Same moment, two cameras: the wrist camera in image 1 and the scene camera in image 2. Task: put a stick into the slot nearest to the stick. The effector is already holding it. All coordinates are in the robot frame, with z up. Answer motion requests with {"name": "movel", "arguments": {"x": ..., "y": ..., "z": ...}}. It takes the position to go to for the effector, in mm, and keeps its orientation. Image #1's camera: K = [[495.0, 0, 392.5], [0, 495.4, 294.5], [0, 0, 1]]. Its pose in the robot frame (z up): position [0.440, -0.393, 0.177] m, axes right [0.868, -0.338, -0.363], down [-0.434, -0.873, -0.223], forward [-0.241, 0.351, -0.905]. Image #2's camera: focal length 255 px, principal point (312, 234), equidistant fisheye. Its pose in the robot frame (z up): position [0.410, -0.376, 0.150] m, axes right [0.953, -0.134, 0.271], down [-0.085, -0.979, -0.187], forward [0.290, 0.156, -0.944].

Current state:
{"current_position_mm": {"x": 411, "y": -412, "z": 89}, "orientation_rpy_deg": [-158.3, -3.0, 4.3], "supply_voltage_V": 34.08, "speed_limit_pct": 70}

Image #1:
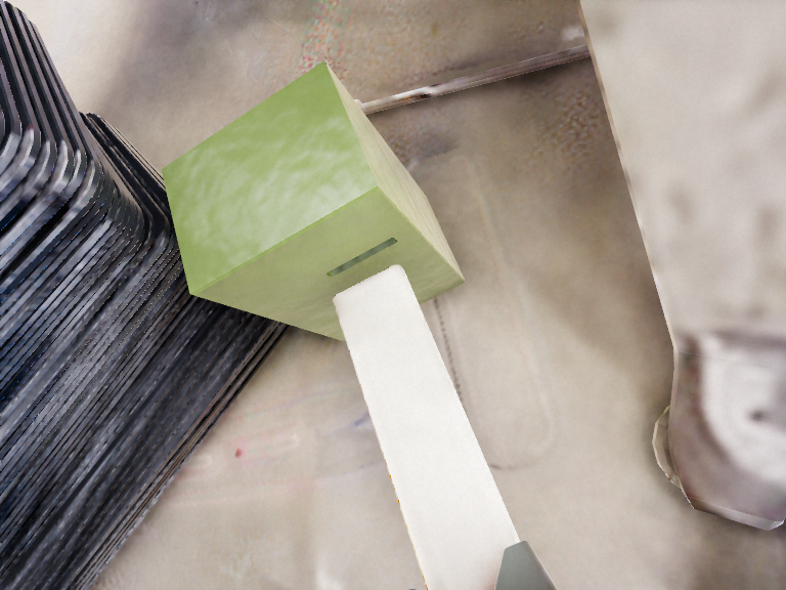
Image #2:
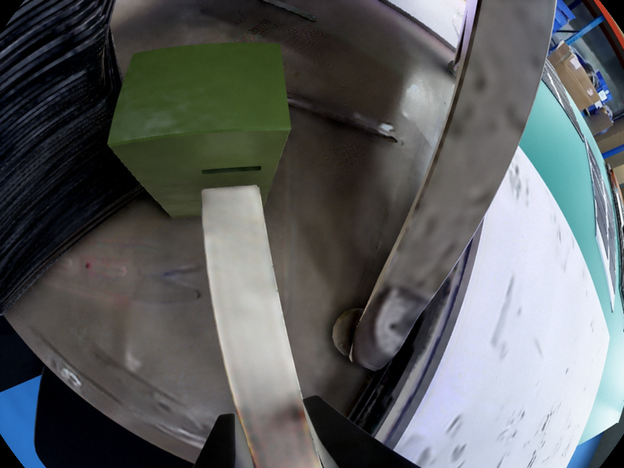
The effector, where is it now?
{"x": 411, "y": -412, "z": 89}
